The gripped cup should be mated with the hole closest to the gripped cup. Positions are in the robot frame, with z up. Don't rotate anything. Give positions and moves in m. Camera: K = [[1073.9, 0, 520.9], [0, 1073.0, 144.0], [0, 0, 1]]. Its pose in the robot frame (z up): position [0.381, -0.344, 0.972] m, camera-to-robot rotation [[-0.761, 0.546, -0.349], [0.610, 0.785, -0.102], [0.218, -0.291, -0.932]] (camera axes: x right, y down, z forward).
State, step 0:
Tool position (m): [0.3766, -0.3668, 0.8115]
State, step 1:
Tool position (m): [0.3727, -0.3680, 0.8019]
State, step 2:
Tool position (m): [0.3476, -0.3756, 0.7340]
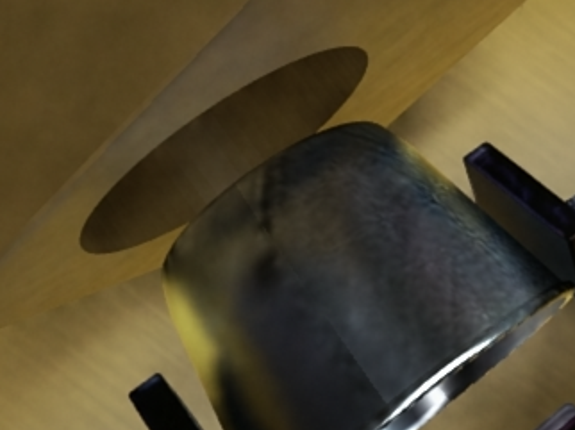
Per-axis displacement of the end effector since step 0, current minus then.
[-0.0290, -0.0088, -0.0775]
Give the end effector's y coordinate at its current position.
-0.3756
